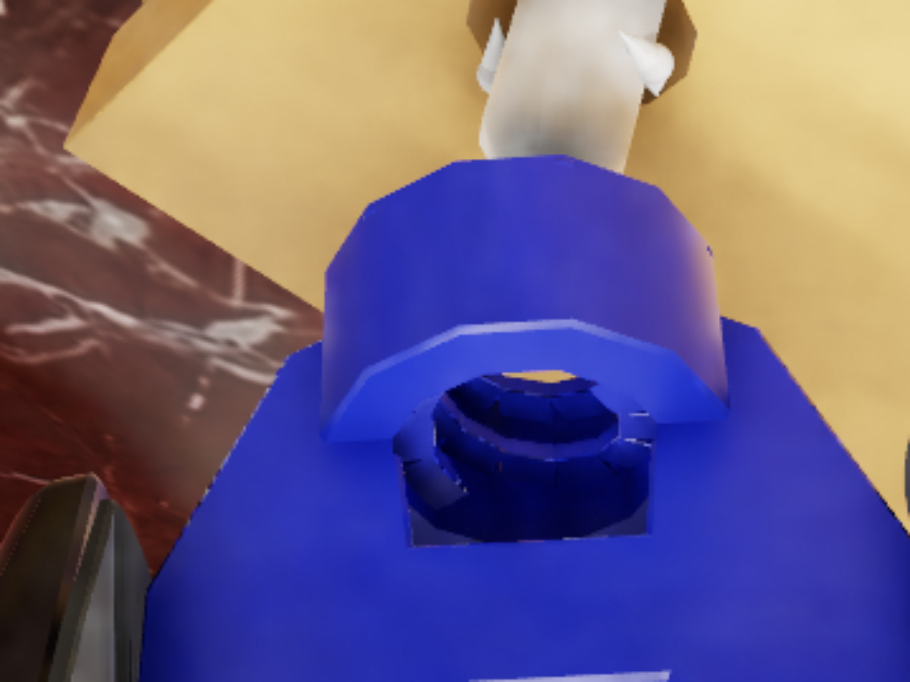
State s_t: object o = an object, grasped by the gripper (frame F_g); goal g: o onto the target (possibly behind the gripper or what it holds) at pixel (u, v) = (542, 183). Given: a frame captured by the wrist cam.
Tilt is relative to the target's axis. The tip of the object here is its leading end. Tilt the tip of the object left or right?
Right

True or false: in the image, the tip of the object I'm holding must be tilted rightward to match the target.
True

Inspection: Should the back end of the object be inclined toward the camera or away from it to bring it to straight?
The back end should be inclined 5° away from the camera.

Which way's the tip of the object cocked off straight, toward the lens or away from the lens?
Away

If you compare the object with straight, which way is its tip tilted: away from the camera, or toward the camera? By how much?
Away from the camera, 5 degrees

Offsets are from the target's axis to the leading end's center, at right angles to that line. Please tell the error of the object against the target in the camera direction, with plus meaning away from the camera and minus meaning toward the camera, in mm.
-4.7 mm
